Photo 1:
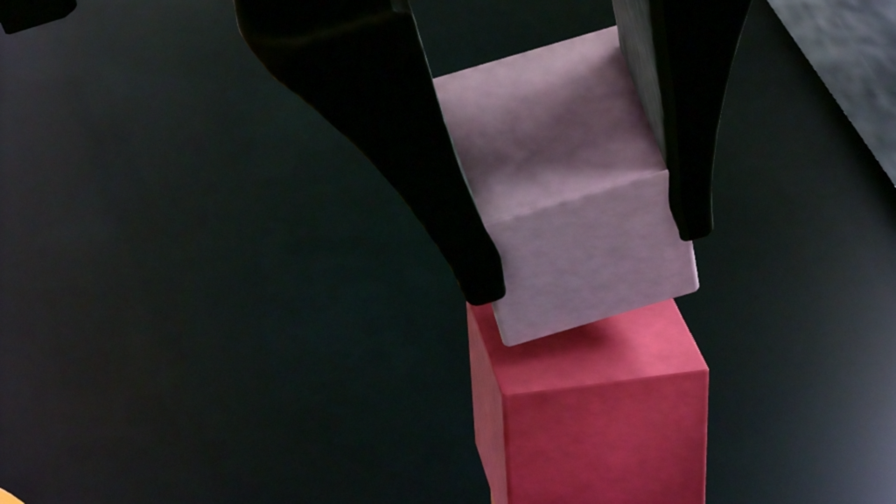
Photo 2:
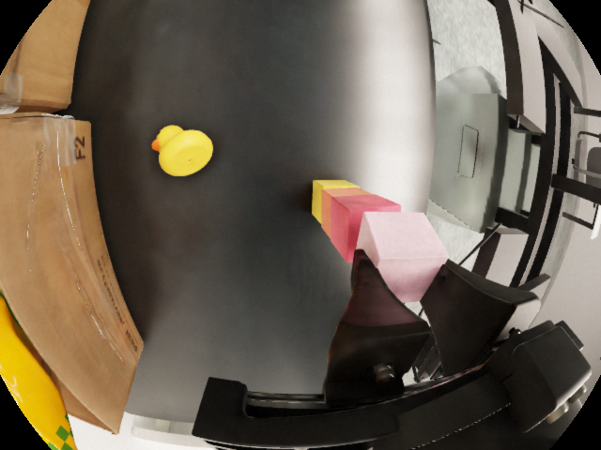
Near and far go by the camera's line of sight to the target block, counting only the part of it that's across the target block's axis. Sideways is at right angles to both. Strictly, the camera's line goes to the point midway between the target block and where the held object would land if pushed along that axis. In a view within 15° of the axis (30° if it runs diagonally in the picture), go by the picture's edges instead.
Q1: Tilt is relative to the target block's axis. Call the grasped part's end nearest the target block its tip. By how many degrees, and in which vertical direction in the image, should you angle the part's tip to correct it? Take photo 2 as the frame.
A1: 22° down
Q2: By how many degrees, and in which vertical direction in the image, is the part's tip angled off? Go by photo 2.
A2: 22° up
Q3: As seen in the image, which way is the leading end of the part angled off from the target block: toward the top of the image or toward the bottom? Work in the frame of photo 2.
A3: top
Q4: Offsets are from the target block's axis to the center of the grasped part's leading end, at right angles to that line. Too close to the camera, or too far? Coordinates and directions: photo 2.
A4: Too close.
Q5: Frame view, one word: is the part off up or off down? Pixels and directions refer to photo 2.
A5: up
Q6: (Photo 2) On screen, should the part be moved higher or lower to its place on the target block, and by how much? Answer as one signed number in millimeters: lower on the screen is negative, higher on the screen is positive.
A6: -3.5 mm
